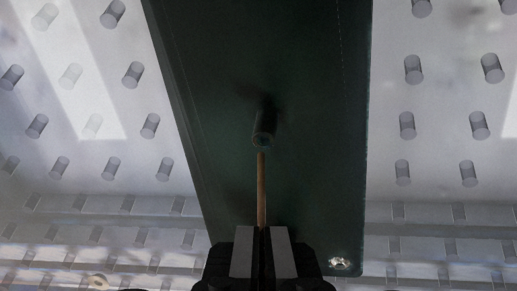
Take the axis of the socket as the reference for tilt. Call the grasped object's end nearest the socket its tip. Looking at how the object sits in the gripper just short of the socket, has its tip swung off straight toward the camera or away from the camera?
Its tip has swung 2° toward the camera.
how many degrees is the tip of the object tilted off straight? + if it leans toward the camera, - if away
+2°
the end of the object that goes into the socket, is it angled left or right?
left
